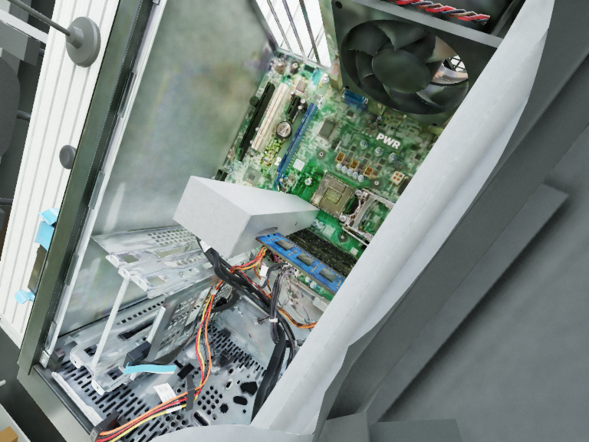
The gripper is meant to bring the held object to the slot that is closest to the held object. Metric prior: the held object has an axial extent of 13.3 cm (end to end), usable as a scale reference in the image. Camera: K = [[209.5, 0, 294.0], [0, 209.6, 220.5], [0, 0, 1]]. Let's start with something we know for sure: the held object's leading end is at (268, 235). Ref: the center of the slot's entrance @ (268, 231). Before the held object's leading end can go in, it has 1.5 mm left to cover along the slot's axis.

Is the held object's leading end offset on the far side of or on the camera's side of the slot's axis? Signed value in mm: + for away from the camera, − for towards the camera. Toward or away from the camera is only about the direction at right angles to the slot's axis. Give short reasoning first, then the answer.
Leading end at (268, 235), slot at (268, 231)
Gap along the axis ≈ 1.5 mm
Pushed straight in, it lands at (266, 234)
Its miss has a component of 0.0 px towards the camera
Scale that way ≈ 0.48 px/mm
Offset = 0.0 / 0.48 = 0.0 mm
So: 0.0
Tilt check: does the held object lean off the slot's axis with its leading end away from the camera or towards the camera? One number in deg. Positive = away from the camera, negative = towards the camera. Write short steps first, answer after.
If it were straight, the held object would be seen about 74° from end-on
It's seen about 70° from end-on
Its back end leans 74 - 70 = 4° towards the camera, so its leading end points away from the camera
So: +4
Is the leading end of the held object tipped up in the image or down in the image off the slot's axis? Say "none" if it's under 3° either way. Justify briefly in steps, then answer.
Leading end at (268, 235)
50 mm back along its center line: (339, 284)
If it were straight, that would be at (339, 282)
The difference has a component of 1.6 px down in the image
At about 1.83 px/mm, that's 1.6 / 1.83 = 0.9 mm
Its back end leans asin(0.9 / 50) = 1° that way, so its leading end points up in the image
So: none
